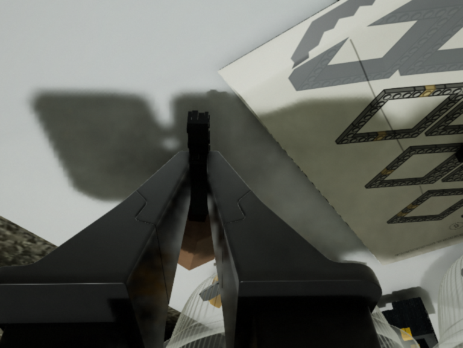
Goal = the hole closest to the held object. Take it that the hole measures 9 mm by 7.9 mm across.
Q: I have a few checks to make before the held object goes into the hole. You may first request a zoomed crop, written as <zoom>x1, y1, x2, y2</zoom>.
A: <zoom>150, 150, 250, 250</zoom>
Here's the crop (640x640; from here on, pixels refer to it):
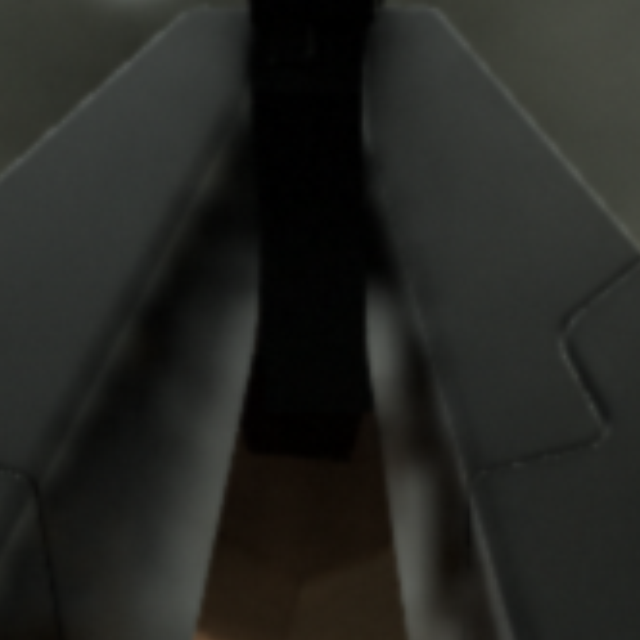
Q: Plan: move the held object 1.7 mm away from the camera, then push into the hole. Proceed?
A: No. Swing the held object's rear end 11 degrees right and 3 degrees toward the camera, pivoting on its leading end. Then make that move, and slide it straight in.
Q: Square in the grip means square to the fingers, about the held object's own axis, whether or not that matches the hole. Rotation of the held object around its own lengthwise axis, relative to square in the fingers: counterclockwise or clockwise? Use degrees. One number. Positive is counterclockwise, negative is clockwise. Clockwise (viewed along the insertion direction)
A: 0
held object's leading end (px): [324, 373]
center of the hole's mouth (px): [309, 408]
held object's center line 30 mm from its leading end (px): [310, 23]
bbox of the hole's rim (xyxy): [238, 352, 377, 464]
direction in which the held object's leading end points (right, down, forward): [-0.03, 0.70, 0.71]
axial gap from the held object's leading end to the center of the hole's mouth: 6.5 mm
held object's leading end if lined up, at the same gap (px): [324, 351]
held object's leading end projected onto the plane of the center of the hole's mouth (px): [309, 430]
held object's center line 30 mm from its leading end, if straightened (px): [407, 60]
